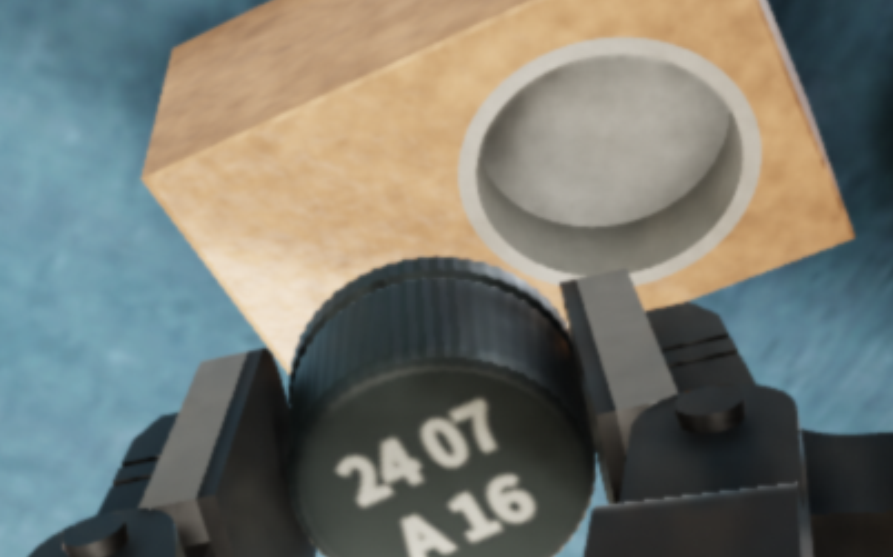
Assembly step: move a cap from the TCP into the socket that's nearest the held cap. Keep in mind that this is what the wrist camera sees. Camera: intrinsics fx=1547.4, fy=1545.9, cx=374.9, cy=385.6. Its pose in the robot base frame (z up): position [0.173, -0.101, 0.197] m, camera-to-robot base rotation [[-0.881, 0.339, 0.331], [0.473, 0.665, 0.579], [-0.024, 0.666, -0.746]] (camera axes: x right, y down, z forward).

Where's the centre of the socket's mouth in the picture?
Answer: (608, 171)

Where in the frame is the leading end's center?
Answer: (435, 384)

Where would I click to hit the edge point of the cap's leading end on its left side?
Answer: (290, 400)

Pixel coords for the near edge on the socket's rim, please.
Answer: (604, 54)

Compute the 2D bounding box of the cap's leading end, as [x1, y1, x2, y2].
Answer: [289, 254, 581, 501]

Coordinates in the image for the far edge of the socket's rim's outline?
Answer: (612, 275)

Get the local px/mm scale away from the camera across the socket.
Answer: 6.6

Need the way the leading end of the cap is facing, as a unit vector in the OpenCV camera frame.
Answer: [0.00, -0.53, 0.85]

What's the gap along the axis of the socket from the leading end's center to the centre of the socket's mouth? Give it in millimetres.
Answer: 39.8 mm

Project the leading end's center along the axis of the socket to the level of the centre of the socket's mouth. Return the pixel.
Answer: (433, 174)

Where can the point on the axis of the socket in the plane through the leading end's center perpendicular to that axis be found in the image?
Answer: (641, 382)

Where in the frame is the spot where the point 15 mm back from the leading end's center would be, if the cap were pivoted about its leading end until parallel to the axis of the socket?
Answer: (435, 484)

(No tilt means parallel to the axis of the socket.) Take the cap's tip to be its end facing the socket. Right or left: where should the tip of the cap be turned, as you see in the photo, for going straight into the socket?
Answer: right

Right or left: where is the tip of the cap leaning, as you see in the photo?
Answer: left

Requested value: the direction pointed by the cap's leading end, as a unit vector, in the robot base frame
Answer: [0.10, 0.13, -0.99]

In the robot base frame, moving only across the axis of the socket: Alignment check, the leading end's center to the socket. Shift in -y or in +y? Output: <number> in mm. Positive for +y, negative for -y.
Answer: 9.7

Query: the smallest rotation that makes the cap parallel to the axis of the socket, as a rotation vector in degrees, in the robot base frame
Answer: [-8, 6, 0]

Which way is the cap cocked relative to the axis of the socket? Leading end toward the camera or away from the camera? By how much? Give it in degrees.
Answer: away, 9°

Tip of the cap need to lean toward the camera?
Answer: Yes
